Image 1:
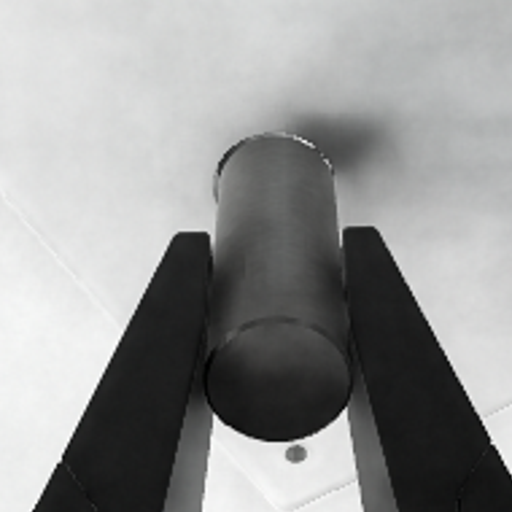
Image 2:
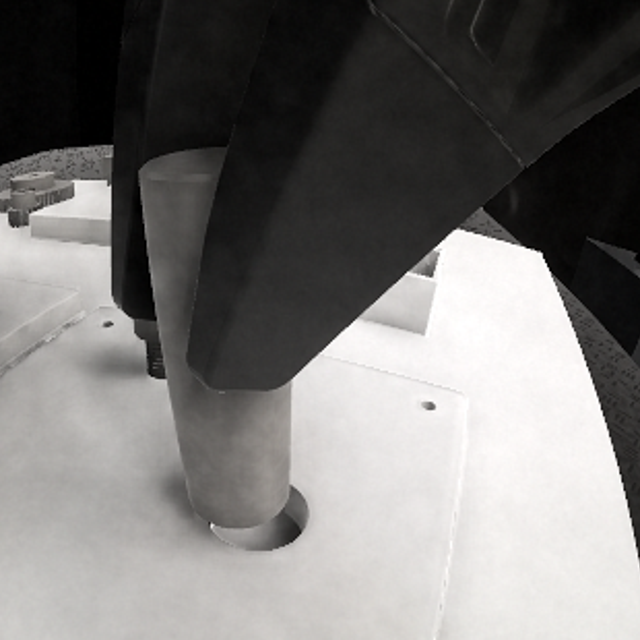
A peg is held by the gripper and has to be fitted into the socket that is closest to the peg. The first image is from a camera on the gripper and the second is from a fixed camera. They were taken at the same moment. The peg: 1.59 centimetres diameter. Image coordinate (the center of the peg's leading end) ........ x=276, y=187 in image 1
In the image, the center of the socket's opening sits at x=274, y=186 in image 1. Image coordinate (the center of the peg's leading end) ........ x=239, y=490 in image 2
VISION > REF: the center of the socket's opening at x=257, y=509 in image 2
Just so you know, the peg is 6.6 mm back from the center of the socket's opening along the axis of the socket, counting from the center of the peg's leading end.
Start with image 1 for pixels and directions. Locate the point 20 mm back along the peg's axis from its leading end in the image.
x=277, y=255
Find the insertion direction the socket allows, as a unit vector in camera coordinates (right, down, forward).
[-0.09, -0.53, 0.84]
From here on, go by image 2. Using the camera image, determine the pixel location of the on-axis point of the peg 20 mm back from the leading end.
x=230, y=388
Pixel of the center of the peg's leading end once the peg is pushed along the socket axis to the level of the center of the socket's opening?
x=239, y=517
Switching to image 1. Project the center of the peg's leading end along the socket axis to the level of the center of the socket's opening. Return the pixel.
x=276, y=164
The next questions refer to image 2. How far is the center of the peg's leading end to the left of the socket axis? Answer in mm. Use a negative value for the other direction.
3.1
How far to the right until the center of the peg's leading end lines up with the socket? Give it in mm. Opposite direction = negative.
3.1
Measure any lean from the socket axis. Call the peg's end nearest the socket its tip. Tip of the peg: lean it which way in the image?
Left
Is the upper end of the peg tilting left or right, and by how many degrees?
Left, 4 degrees
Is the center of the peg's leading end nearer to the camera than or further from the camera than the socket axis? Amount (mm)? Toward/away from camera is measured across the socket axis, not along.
1.8 mm nearer
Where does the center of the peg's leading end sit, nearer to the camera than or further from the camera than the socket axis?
nearer
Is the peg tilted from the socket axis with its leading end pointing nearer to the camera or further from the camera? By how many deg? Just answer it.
3° further
